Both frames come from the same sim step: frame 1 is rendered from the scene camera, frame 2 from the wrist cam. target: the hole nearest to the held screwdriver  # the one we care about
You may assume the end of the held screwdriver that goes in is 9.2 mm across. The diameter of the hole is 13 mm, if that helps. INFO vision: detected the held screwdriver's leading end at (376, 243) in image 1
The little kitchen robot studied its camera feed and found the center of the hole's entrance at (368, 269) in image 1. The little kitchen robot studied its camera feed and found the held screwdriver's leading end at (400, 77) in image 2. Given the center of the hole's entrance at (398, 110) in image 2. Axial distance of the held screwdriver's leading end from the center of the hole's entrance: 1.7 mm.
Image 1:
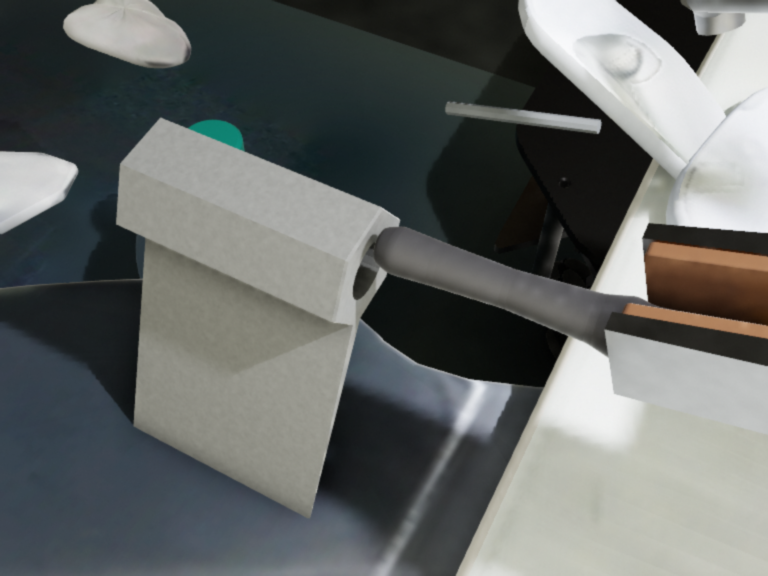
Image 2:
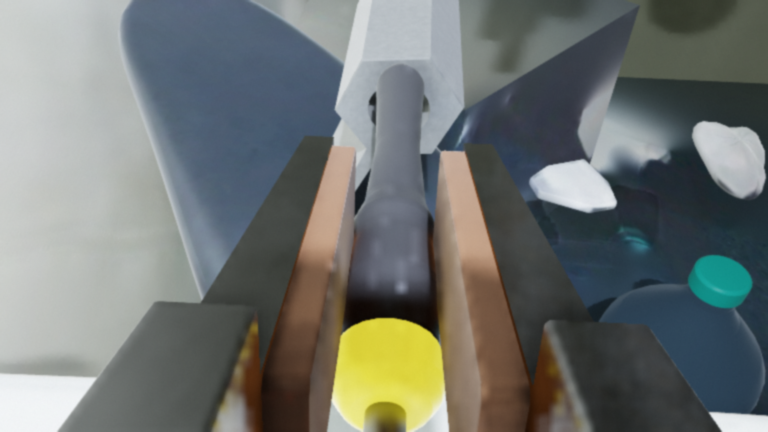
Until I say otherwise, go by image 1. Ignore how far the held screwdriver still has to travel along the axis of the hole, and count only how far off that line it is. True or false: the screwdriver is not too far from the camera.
True
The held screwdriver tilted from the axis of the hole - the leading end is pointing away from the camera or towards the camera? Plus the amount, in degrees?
Away, 3°
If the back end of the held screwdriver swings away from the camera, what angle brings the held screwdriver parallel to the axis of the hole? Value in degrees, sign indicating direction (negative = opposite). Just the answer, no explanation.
3
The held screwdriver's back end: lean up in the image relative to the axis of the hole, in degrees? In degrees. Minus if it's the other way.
3
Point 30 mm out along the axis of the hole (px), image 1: (509, 329)
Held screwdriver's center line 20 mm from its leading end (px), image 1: (474, 277)
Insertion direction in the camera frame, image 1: [-0.88, -0.38, 0.27]
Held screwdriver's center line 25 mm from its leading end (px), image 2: (397, 144)
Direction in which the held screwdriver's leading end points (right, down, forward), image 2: [0.04, -0.62, 0.78]
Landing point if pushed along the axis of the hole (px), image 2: (401, 72)
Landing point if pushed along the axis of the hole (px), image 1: (369, 240)
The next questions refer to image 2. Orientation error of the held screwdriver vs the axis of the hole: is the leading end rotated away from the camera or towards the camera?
Away
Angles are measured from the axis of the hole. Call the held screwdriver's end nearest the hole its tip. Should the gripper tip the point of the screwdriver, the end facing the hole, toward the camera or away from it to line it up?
Toward the camera
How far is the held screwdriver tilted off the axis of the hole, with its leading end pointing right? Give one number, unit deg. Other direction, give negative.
-1
